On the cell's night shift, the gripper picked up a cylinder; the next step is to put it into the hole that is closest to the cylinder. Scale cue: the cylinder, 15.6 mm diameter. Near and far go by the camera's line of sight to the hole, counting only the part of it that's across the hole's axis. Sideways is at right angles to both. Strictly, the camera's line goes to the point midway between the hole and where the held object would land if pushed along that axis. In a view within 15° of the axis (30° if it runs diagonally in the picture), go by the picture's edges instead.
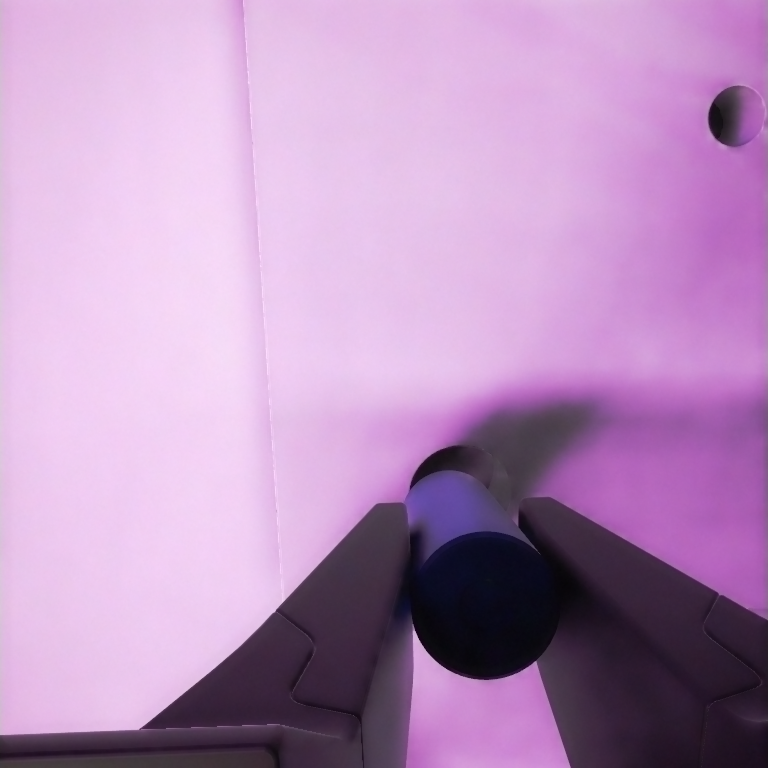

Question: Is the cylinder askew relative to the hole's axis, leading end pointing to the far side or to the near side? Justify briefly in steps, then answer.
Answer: If it were straight, the cylinder would be seen about 23° from end-on
It's seen about 12° from end-on
Its back end leans 23 - 12 = 11° to the near side, so its leading end points to the far side
=> Far side
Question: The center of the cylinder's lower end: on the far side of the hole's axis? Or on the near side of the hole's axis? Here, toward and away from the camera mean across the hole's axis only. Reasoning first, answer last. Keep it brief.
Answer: Leading end at x=448, y=517, hole at x=460, y=494
Gap along the axis ≈ 2.8 mm
Pushed straight in, it lands at x=446, y=511
Its miss has a component of 9.7 px to the far side
Scale that way ≈ 5.67 px/mm
Offset = 9.7 / 5.67 = 1.7 mm
=> Far side
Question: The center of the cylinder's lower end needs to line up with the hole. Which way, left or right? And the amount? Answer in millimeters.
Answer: 3.3 mm right
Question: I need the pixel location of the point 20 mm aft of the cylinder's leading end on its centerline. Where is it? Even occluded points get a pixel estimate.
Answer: x=460, y=544
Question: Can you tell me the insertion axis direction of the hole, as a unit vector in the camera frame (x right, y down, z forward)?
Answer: [-0.07, -0.21, 0.98]
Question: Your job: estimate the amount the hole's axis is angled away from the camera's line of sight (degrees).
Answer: 22
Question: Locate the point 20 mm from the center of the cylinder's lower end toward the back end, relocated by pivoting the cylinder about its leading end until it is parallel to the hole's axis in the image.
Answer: x=470, y=570
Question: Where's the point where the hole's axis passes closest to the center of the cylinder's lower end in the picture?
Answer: x=463, y=500
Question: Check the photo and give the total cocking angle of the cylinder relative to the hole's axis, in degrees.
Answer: 11
